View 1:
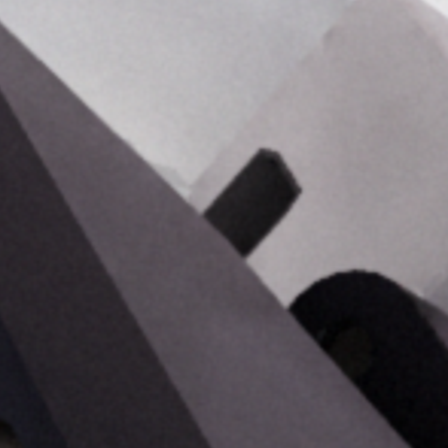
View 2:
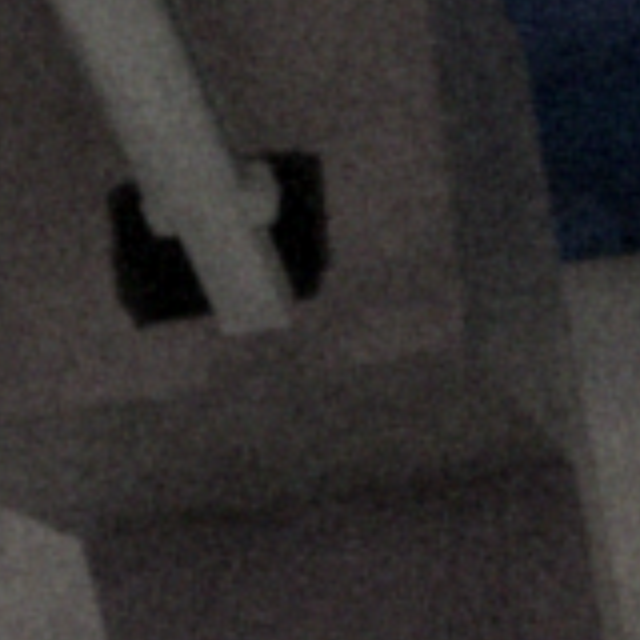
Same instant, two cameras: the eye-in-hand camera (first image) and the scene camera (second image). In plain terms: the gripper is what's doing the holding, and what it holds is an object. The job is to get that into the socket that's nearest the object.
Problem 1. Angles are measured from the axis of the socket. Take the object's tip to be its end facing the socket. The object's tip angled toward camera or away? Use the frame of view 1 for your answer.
away
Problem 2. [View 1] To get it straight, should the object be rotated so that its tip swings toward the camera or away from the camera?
Toward the camera
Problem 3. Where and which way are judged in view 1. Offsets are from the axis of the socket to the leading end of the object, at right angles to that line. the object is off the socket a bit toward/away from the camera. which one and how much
away, 6.4 mm
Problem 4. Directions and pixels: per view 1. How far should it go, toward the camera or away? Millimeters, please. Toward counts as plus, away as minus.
+6.4 mm
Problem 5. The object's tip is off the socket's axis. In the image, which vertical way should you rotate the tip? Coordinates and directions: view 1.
Down
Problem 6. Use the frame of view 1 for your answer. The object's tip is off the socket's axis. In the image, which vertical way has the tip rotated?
Up
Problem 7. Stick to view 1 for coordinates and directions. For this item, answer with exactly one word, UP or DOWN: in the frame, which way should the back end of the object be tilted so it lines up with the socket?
UP
